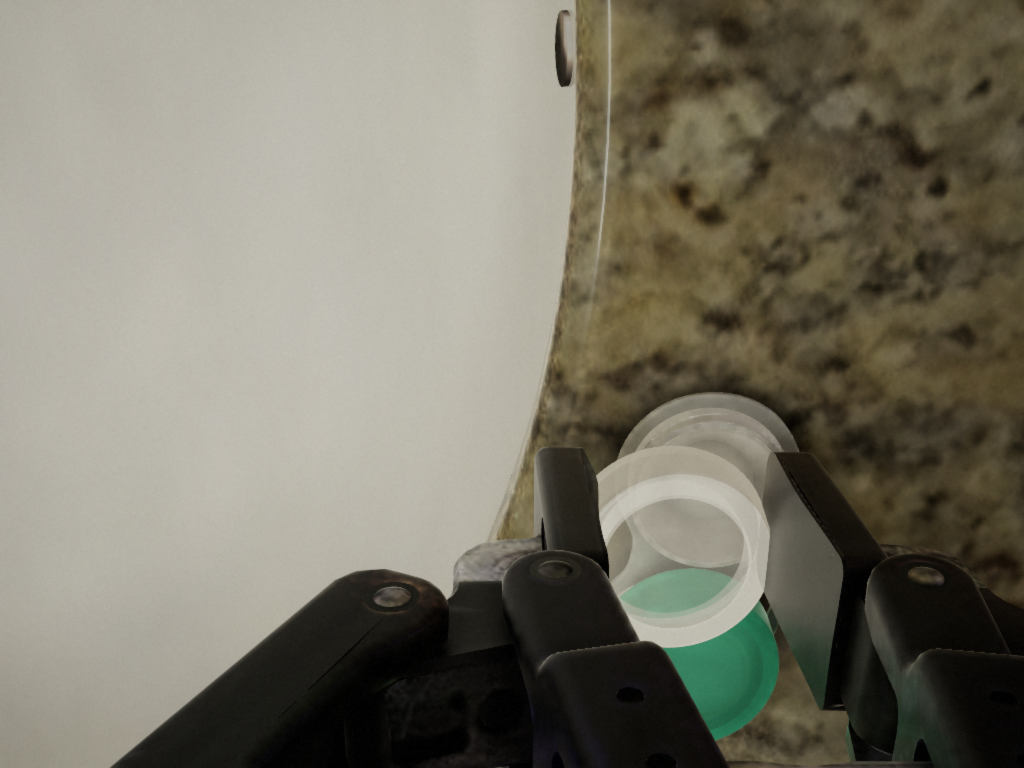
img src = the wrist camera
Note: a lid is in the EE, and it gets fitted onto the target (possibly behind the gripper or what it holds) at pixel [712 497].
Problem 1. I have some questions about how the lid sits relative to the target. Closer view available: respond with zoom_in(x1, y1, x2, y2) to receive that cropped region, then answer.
zoom_in(410, 250, 890, 730)
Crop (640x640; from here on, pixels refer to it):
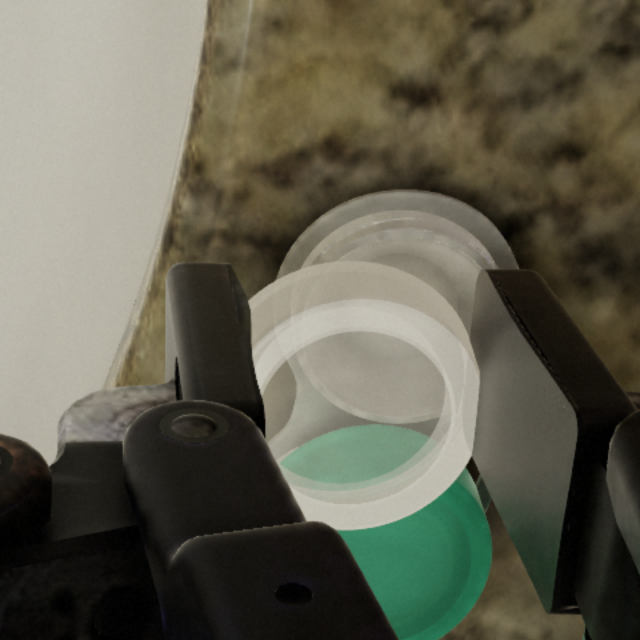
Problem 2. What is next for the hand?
Swing the lid's rear end 5 degrees to the left, pivoting on its leading end. Move the lid 8 mm to the right and 1 mm toward the viewer. Then guide it straight on.
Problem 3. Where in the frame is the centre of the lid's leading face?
[341, 383]
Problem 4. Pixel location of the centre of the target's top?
[402, 329]
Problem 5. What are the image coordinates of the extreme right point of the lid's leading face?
[473, 353]
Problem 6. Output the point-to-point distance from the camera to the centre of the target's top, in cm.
18.9 cm
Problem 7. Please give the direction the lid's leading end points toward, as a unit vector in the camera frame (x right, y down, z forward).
[-0.03, -0.34, 0.94]
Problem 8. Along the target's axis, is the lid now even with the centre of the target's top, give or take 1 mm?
no
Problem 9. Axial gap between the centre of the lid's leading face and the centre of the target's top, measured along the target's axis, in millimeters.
9 mm
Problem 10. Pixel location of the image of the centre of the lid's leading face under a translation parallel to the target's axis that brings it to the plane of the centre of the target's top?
[336, 348]
